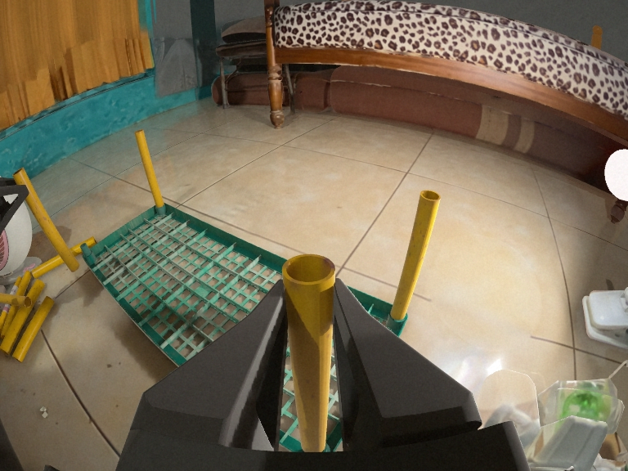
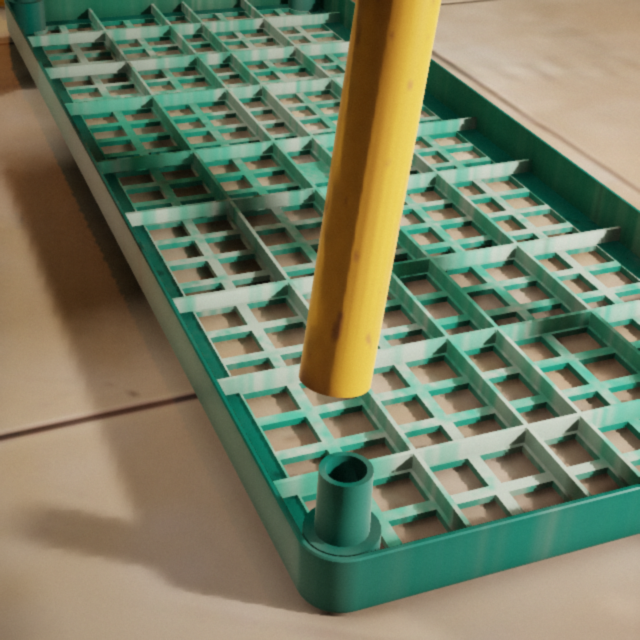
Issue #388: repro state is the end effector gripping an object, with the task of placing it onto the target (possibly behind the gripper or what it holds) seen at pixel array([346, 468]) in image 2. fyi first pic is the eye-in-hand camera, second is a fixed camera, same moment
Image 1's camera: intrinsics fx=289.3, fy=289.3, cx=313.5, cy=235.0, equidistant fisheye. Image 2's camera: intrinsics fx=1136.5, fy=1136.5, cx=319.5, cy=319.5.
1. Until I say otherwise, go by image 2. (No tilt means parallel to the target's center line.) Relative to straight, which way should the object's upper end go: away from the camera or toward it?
Its upper end should go toward the camera.
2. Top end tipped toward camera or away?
away
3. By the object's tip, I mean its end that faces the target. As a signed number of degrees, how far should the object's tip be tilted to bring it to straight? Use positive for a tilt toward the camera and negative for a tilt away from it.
-8°
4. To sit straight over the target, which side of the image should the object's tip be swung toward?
Right
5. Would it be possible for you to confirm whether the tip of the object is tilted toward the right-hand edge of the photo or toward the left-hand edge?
It is tilted toward the left-hand edge.
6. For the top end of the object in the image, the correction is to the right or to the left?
left
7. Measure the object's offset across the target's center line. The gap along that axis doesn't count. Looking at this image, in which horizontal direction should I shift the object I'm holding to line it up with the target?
To the right.
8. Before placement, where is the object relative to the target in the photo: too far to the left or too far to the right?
It's too far to the left.
